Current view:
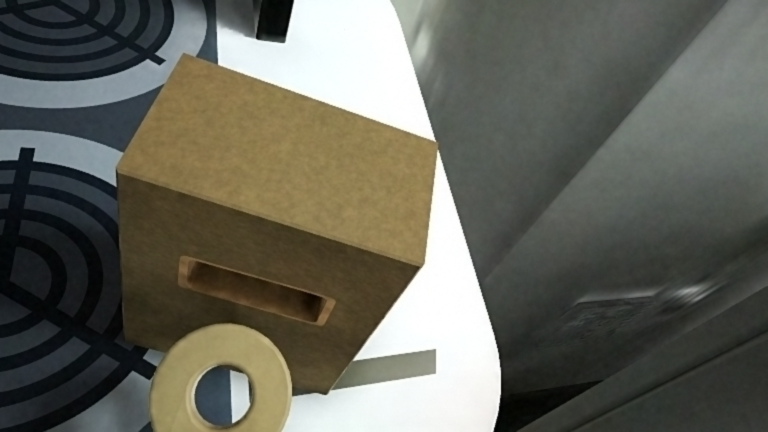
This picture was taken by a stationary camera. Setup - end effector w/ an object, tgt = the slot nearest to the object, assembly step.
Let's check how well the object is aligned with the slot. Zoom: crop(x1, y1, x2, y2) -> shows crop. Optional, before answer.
crop(170, 182, 420, 432)
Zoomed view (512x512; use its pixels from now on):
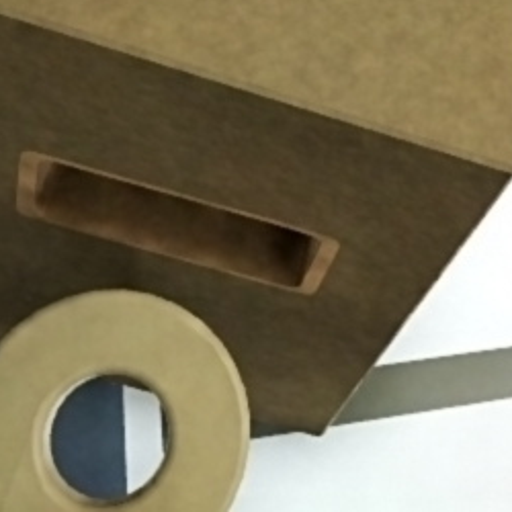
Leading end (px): (150, 295)
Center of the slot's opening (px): (176, 226)
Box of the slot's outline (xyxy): [31, 154, 325, 290]
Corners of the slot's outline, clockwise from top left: (39, 154), (325, 239), (297, 290), (31, 214)
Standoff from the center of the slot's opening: 8 mm
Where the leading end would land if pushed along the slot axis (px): (170, 231)
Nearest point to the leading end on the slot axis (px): (155, 291)
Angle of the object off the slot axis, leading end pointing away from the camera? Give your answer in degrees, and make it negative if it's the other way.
-22
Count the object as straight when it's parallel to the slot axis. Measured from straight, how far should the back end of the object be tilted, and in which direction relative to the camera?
22°, toward the camera
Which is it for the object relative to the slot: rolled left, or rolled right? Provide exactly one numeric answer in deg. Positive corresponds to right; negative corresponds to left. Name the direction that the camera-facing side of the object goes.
-1
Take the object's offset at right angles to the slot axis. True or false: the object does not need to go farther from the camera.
True
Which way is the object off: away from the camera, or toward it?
away
